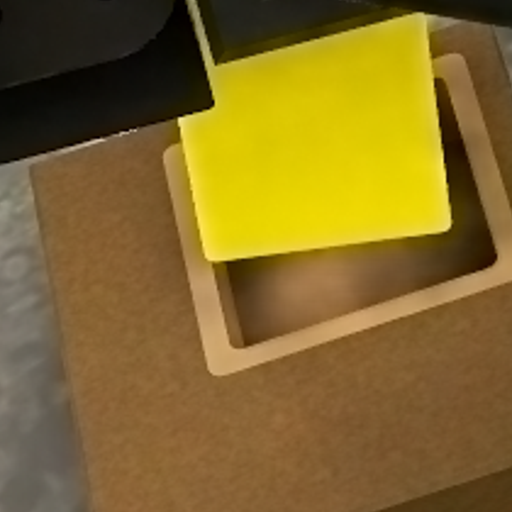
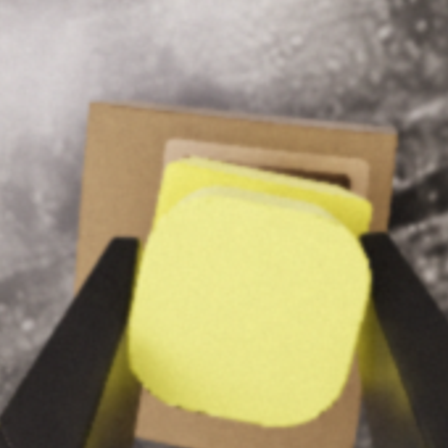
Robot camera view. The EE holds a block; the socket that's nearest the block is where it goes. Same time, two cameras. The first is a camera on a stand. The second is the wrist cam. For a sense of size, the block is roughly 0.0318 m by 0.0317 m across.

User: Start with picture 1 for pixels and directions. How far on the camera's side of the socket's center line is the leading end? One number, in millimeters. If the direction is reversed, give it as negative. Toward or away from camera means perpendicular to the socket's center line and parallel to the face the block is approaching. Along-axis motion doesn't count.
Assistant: -2

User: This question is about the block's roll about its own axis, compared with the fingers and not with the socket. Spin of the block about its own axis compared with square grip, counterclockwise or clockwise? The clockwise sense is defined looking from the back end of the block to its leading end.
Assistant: Clockwise

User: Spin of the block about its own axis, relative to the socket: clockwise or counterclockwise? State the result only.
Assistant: Clockwise

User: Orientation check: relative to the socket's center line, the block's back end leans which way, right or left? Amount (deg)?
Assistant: 10° right

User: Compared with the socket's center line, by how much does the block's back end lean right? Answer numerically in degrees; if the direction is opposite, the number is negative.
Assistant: 10
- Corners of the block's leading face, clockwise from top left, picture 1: [196, 108], [432, 77], [452, 232], [205, 264]
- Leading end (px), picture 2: [249, 248]
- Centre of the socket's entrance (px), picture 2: [255, 250]

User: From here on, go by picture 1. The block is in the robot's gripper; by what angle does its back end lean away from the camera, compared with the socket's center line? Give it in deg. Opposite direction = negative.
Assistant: 4

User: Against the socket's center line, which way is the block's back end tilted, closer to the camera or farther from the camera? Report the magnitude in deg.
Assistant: 4° farther
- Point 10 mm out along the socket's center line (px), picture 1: [319, 159]
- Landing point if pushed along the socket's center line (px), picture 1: [334, 200]
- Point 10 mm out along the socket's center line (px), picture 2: [246, 261]
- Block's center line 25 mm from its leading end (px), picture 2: [249, 269]
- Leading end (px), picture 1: [321, 168]
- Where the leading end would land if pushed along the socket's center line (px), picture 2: [254, 241]
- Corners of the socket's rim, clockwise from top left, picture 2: [179, 155], [352, 174], [331, 342], [164, 317]
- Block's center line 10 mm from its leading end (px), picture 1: [312, 109]
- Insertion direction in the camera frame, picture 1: [0.22, 0.63, 0.74]
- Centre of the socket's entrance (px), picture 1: [340, 209]

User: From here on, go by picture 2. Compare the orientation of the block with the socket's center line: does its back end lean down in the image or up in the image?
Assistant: Up
